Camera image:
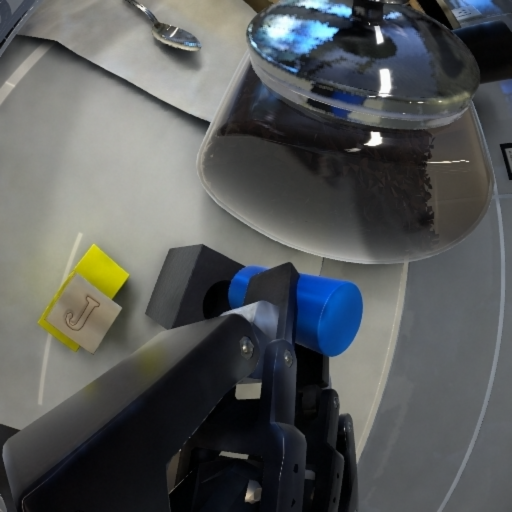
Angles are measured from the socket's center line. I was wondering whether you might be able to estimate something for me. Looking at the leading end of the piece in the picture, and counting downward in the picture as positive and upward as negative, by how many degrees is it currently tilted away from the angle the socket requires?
-6°
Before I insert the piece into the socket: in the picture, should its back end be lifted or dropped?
Lifted
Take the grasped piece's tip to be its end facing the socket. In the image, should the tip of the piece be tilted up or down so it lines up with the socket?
down
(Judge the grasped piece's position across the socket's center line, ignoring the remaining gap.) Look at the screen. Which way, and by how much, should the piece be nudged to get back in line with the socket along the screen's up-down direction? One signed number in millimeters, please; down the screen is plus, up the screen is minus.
+10.4 mm
